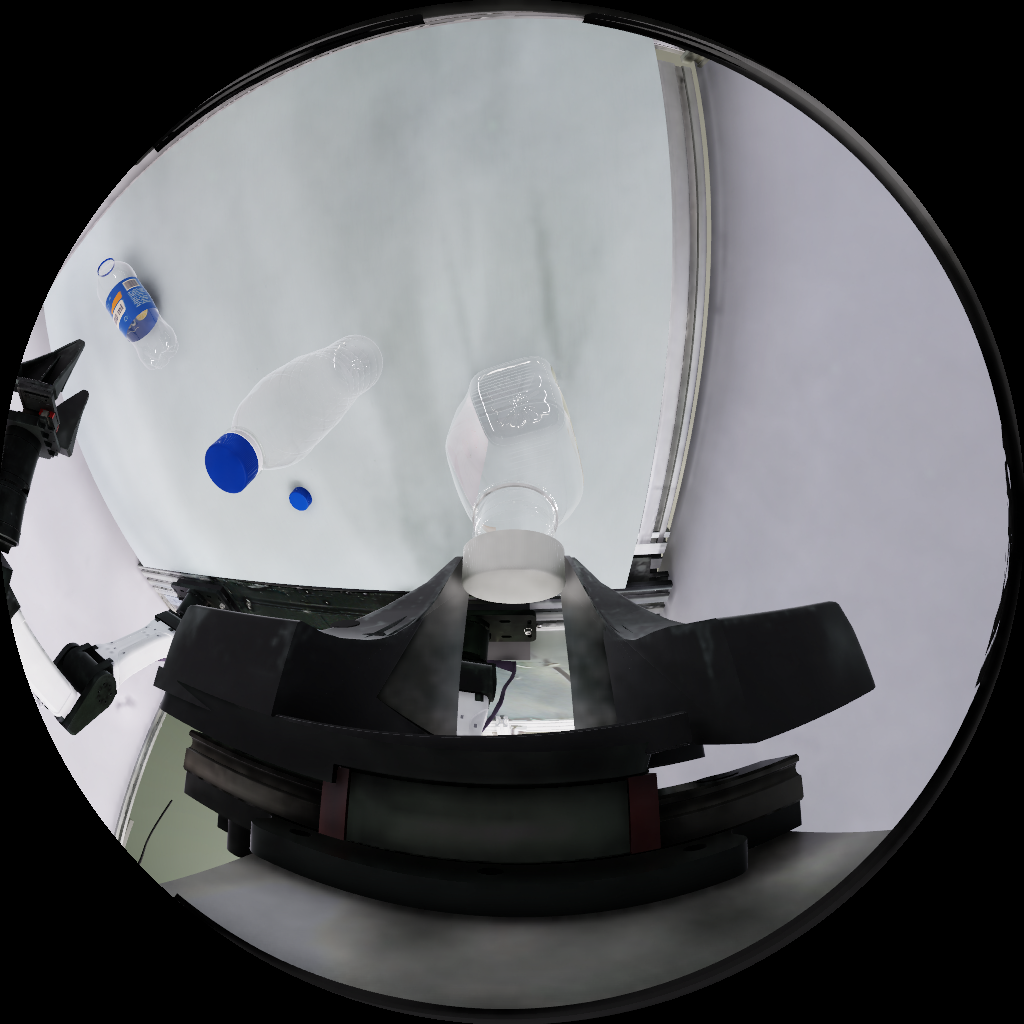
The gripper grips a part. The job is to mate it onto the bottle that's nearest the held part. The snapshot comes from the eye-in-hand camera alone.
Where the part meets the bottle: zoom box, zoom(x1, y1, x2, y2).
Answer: zoom(430, 460, 620, 650)
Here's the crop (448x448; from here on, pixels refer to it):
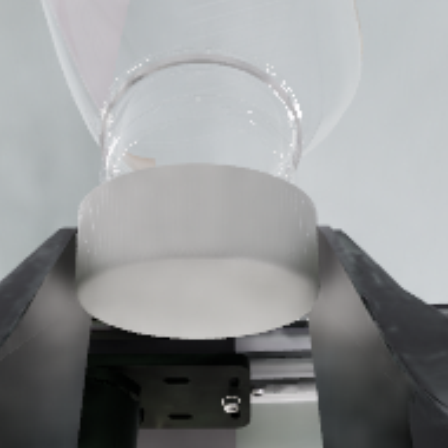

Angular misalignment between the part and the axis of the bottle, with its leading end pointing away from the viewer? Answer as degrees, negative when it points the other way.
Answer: -22

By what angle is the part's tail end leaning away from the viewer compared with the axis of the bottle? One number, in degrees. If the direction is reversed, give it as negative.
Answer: +22

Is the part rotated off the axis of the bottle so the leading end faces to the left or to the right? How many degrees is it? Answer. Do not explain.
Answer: 1 degree left

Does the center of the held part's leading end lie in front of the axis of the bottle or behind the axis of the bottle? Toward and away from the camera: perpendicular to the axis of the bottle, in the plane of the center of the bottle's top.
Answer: In front

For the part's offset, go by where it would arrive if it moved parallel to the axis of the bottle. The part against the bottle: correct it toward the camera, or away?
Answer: away
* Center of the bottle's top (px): (199, 194)
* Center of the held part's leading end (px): (197, 221)
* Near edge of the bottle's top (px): (201, 115)
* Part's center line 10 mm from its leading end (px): (197, 272)
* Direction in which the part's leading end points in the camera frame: [0.01, -0.85, 0.53]
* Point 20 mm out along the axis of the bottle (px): (197, 267)
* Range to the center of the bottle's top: 16.3 cm
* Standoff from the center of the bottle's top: 13 mm
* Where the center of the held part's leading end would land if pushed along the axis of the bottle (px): (199, 175)
